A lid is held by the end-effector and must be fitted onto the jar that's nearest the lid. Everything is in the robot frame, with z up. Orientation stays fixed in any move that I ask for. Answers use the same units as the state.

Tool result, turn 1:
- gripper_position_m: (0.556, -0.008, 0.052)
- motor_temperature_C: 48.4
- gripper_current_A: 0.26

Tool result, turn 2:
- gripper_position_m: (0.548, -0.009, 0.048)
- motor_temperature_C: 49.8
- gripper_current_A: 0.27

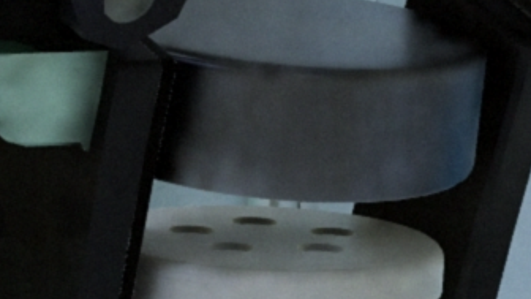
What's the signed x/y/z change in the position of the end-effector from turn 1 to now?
(-0.008, -0.001, -0.004)
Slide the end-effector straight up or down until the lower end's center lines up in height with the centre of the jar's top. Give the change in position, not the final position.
(0.000, 0.000, -0.010)
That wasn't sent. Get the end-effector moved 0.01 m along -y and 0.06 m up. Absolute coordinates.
(0.548, -0.019, 0.108)
